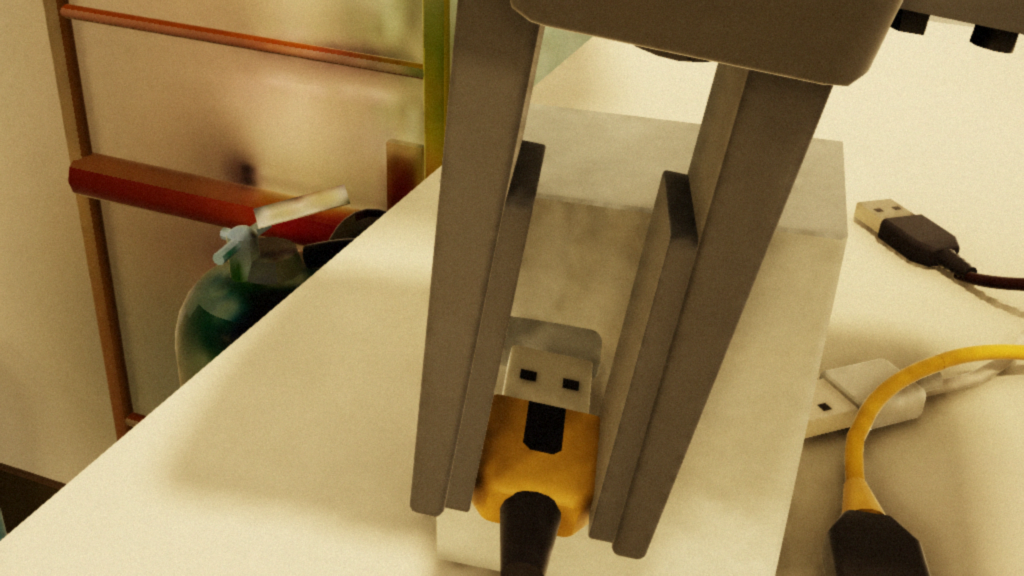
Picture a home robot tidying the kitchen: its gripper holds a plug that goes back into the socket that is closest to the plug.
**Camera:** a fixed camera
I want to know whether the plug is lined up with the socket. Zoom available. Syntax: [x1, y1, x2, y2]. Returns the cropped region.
[340, 190, 690, 540]
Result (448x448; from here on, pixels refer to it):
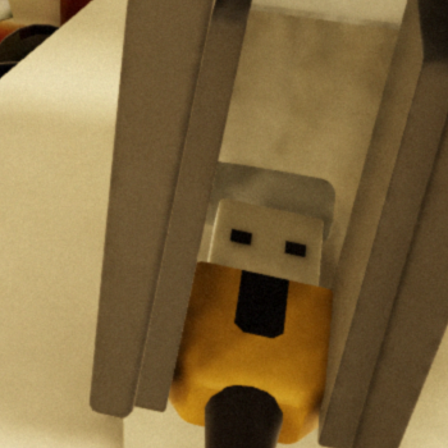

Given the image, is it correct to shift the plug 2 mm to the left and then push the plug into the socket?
No. Tilt the plug's back end 9° to the left and 4° toward the viewer, pivoting on its leading end. Twist it 10° anticlockwise, as seen from its back end. Then make that move, and guide it straight in.

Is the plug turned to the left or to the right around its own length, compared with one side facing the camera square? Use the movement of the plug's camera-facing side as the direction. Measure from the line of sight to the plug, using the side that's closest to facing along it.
right

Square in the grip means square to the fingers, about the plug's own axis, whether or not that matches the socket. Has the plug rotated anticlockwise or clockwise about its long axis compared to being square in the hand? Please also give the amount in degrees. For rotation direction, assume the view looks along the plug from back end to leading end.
clockwise, 1°

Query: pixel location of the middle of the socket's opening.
(258, 201)

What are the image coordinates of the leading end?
(268, 222)

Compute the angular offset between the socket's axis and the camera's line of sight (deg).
34°

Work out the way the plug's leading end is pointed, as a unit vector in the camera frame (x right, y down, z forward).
[0.11, -0.58, 0.81]

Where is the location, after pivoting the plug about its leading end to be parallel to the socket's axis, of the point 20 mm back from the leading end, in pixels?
(227, 326)

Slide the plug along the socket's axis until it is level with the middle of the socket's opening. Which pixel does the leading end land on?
(273, 208)
